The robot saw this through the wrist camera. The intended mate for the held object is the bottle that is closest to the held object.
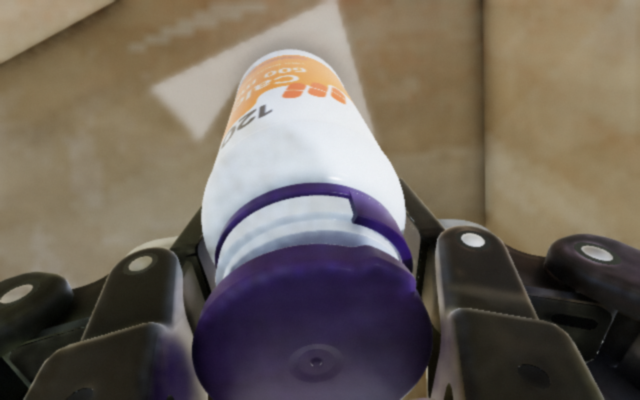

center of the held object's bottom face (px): (316, 335)
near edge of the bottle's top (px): (307, 231)
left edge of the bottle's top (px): (223, 309)
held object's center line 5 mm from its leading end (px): (318, 361)
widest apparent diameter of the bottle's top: 182 px
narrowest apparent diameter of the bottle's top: 108 px
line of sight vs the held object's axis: 50 degrees
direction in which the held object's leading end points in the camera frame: [-0.07, -0.41, 0.91]
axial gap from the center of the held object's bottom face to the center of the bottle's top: 7.6 mm
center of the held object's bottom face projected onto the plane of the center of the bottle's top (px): (312, 296)
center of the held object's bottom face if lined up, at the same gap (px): (320, 334)
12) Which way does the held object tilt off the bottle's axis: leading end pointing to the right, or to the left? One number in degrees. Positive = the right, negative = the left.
2
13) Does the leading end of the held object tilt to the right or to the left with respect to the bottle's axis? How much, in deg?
right, 2 degrees
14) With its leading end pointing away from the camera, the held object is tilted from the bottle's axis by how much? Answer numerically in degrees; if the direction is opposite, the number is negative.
14
